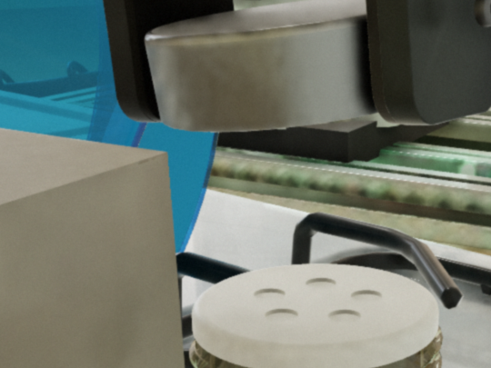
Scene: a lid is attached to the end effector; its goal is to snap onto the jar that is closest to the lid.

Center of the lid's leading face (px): (309, 99)
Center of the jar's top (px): (316, 299)
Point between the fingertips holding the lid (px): (302, 128)
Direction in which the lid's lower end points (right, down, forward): [0.11, 0.93, 0.34]
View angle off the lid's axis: 81°
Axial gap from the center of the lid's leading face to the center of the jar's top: 32 mm
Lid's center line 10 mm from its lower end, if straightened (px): (308, 32)
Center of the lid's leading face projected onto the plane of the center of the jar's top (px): (311, 295)
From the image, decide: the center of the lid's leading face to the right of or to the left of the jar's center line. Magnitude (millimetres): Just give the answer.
1 mm left
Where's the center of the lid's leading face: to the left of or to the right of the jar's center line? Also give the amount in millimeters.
1 mm left
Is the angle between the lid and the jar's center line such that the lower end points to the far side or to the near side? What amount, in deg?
1° to the near side
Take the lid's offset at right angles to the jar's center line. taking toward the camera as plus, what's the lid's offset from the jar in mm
-2 mm
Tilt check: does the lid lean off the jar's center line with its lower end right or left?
Right
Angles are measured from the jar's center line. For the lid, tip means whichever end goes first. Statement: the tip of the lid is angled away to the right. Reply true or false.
true
